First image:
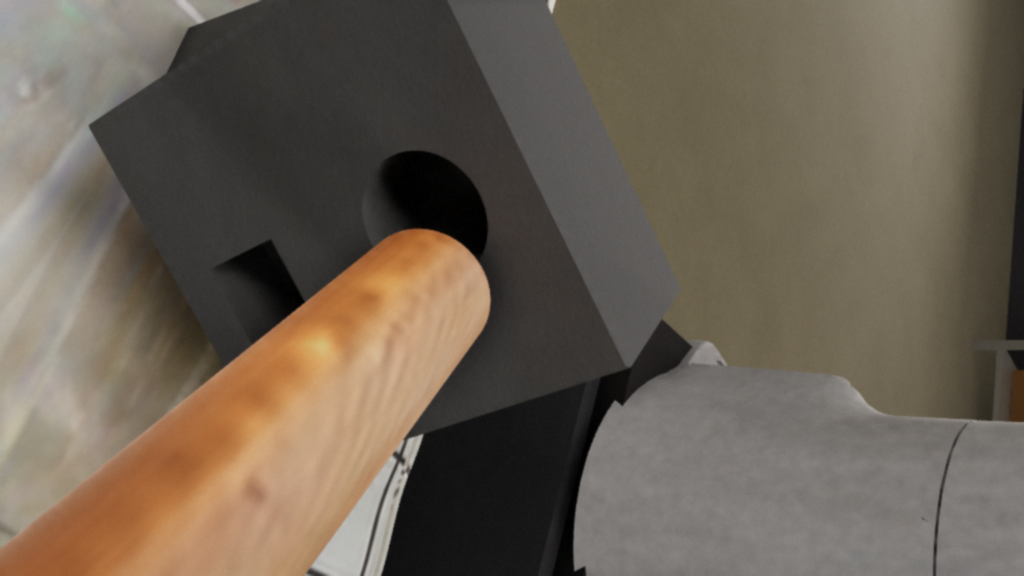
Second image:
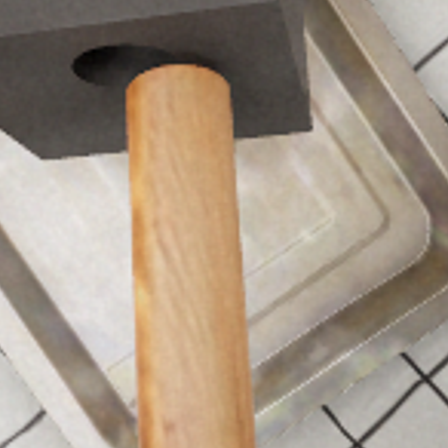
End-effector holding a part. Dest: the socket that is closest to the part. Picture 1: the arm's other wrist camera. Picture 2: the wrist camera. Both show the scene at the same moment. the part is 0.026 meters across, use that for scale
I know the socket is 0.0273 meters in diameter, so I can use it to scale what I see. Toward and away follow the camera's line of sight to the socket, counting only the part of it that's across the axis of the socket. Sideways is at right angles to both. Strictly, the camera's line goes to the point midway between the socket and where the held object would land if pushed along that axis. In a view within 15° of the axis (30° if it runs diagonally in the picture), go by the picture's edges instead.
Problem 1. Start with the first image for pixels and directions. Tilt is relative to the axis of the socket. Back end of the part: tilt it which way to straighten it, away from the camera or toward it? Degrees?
Away from the camera, 8°
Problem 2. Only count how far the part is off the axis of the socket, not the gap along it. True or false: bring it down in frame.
False
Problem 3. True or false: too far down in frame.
True
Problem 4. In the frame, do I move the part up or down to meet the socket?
up
